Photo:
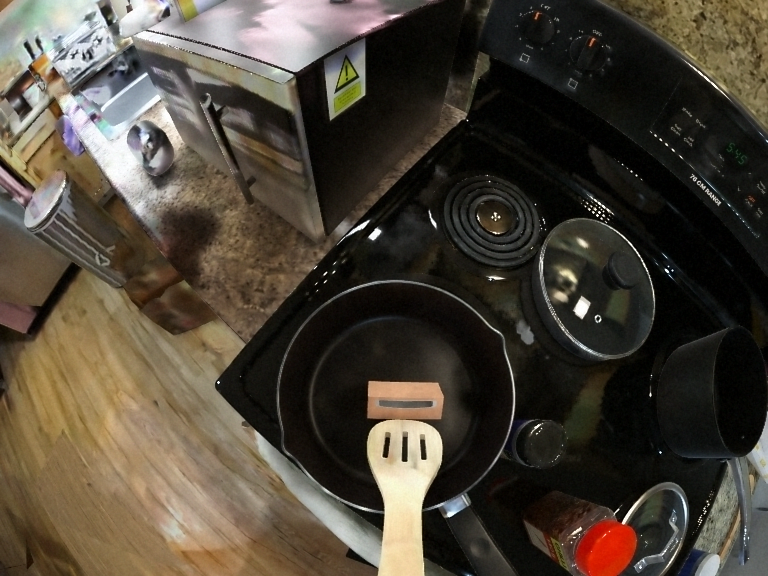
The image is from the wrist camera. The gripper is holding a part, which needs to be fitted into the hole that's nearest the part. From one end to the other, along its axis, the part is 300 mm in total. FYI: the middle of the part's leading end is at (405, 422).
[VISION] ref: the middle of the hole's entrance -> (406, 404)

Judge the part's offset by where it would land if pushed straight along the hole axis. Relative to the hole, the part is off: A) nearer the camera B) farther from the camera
B

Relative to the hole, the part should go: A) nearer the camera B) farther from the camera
A

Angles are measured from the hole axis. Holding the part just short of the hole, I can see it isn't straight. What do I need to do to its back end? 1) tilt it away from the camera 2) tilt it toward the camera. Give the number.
1

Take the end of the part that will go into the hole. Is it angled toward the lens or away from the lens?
Away from the lens

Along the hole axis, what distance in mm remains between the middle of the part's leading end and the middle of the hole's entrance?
1.0 mm

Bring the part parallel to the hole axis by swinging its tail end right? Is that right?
Yes

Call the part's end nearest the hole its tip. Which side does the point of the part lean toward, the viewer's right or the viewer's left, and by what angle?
The viewer's right, 4.3°

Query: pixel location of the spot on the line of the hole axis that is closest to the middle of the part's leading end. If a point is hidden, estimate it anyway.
(406, 405)

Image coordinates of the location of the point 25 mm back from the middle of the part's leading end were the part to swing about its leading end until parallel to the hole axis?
(408, 437)

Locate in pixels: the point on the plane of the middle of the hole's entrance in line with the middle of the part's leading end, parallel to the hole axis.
(405, 421)
